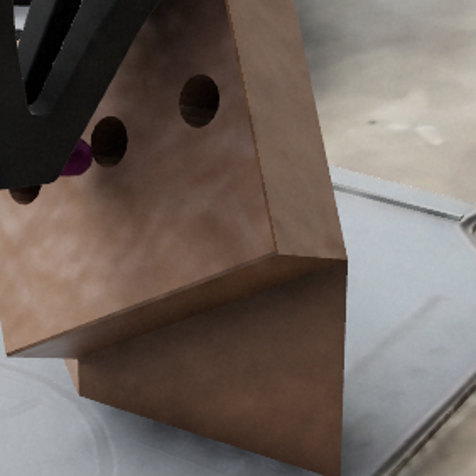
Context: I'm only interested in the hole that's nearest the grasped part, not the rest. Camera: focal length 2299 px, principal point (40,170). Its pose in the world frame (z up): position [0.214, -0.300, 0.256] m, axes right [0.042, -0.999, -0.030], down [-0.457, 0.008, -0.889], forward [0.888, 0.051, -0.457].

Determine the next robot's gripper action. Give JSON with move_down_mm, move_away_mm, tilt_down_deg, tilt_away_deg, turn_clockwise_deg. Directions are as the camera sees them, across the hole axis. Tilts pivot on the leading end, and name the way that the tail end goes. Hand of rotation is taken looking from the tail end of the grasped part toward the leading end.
{"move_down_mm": -3.3, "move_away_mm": -3.0, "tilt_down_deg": -4, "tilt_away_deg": -9, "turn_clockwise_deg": 0}

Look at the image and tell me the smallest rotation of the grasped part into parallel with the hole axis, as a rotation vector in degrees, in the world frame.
[7, 2, 7]

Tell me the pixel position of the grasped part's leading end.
(84,156)

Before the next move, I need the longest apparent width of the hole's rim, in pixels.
52

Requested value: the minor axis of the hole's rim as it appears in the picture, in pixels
37

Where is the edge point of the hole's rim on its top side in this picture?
(111,115)

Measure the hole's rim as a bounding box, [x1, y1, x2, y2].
[90, 116, 127, 167]

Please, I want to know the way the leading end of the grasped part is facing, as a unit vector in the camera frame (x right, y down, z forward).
[0.82, 0.02, 0.57]

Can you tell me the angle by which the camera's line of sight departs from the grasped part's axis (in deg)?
54

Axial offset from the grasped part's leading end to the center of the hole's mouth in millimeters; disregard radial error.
3 mm

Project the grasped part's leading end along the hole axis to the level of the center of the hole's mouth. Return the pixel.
(95,158)

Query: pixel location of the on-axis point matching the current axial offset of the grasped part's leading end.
(98,140)
